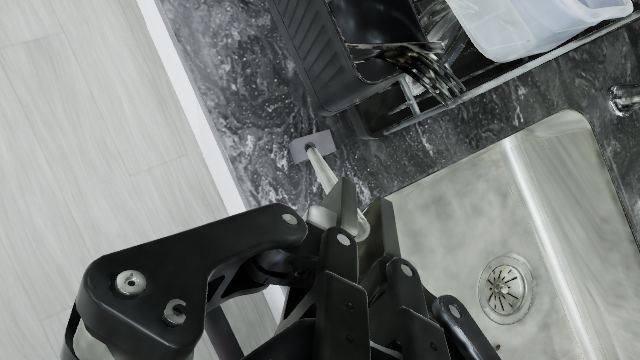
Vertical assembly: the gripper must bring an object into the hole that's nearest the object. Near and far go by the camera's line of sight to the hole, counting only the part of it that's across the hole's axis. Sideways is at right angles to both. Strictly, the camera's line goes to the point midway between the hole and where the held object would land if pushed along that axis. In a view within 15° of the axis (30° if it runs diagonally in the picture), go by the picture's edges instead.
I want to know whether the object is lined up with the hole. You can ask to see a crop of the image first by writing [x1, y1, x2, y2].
[280, 110, 380, 210]
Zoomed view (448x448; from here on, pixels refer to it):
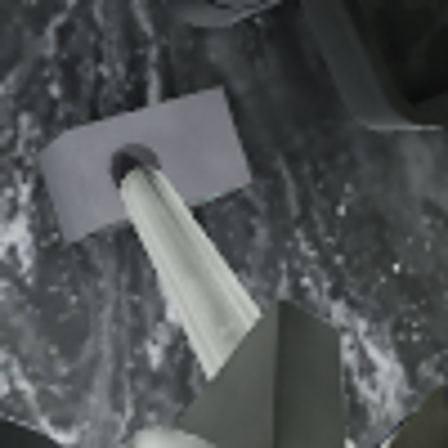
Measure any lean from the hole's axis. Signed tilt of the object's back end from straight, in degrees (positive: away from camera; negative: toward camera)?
-18°
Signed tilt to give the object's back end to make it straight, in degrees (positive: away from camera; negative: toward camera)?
+18°
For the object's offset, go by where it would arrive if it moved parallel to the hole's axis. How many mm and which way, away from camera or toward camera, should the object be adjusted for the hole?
4.2 mm away from the camera.
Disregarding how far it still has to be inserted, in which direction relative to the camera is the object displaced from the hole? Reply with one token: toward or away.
toward
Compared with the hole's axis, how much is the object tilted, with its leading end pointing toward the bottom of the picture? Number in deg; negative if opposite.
-9
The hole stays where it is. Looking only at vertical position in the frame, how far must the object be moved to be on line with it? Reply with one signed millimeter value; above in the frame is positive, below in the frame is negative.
+4.9 mm
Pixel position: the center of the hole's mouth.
(135, 169)
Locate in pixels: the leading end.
(144, 190)
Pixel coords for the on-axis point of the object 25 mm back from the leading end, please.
(155, 208)
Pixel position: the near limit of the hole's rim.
(113, 181)
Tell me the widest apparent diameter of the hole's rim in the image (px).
53 px
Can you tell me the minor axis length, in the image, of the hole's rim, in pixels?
50 px
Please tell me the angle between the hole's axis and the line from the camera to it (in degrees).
18 degrees
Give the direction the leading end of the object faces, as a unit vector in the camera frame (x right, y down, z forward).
[-0.10, -0.21, 0.97]
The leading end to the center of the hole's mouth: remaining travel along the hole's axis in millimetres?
Unclear from this far: roughly 0 to 29 mm. A closer look would help.
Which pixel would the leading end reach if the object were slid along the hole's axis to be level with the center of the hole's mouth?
(130, 198)
